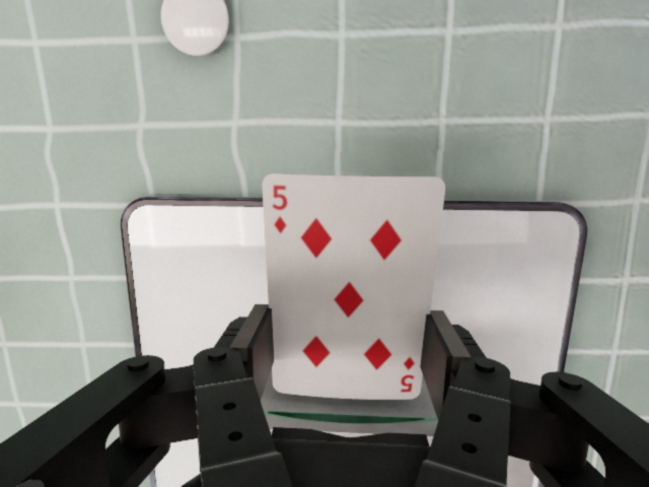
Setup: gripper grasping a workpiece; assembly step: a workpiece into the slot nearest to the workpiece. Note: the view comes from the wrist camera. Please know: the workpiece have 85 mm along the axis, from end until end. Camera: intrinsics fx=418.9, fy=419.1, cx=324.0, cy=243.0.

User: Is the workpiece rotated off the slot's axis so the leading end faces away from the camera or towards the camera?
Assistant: away
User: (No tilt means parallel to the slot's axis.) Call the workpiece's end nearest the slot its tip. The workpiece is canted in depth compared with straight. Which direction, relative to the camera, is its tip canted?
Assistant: Away from the camera
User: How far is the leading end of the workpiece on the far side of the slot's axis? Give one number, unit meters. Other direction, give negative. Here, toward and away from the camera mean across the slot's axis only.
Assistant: 0.0064
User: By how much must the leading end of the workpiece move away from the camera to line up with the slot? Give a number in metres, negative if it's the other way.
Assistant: -0.0064
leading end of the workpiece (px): (345, 396)
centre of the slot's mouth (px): (345, 418)
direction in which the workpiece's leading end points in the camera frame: [-0.01, 0.92, 0.39]
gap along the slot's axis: 0.0049 m
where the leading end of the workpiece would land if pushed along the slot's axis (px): (345, 408)
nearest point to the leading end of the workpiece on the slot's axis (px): (345, 407)
